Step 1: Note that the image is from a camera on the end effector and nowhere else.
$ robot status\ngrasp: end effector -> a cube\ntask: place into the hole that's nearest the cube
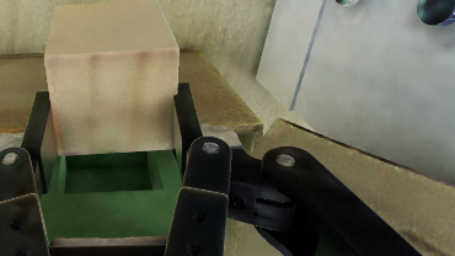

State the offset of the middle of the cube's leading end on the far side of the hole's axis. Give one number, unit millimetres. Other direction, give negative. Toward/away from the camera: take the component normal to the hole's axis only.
-11.7

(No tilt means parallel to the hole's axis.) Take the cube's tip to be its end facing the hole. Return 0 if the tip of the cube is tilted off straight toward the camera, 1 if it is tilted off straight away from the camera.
1

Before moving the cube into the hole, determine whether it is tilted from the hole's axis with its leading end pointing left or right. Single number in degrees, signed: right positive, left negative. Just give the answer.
1

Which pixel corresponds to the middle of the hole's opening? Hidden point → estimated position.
(107, 159)

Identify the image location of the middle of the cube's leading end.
(113, 116)

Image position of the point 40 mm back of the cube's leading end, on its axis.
(108, 37)

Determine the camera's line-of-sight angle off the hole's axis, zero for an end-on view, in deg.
57°

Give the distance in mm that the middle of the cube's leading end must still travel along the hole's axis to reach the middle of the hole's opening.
30.7 mm

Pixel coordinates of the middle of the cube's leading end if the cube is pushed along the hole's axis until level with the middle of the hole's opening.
(114, 172)

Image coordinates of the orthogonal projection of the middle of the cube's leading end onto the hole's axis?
(106, 105)
